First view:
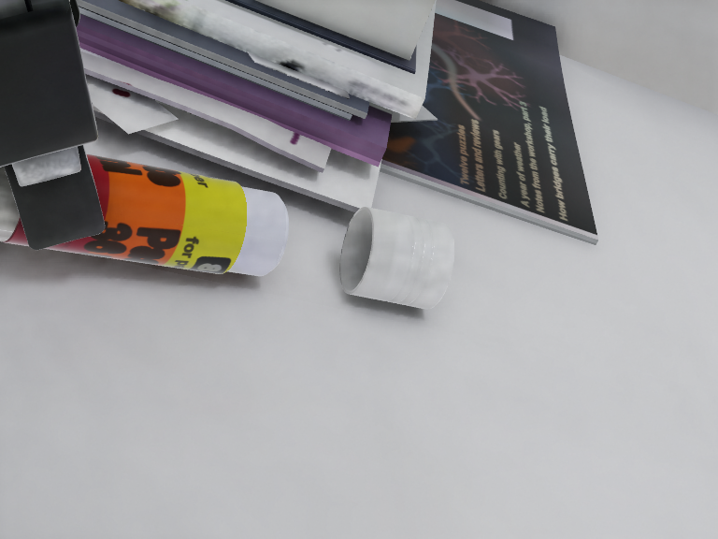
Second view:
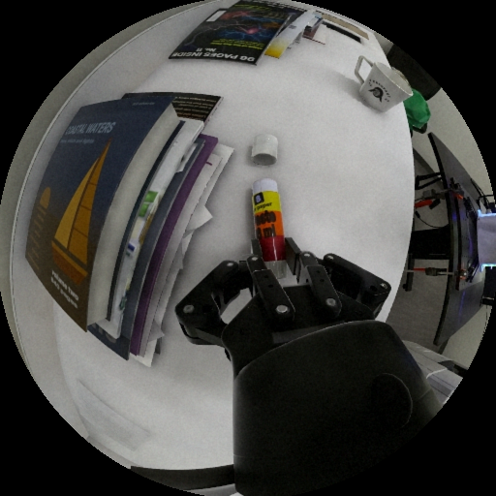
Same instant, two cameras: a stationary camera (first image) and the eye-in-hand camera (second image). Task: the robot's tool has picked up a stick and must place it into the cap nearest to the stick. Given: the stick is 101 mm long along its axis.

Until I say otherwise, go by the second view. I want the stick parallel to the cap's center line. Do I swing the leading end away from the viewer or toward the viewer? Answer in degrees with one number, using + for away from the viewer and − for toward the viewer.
-3
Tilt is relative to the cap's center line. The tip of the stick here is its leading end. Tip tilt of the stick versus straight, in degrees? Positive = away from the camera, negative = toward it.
+3°
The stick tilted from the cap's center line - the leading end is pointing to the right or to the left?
left
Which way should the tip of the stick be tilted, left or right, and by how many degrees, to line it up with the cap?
Right, 10 degrees
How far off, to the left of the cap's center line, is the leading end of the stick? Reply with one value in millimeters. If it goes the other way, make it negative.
-2
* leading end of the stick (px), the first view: (271,235)
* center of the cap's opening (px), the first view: (356,250)
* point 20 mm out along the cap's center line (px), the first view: (298,238)
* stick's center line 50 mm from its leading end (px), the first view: (123,210)
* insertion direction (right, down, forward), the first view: [0.92, 0.18, 0.34]
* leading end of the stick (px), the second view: (264,182)
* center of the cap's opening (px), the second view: (264,159)
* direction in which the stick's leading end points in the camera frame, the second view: [-0.08, -0.99, 0.07]
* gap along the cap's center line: 30 mm
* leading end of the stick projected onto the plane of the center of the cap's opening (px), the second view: (265,159)
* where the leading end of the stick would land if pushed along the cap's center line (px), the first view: (357,252)
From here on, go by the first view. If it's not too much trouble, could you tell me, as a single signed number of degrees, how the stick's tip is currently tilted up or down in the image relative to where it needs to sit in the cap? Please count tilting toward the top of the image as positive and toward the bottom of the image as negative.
+2°
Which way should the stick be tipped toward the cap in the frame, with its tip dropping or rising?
dropping
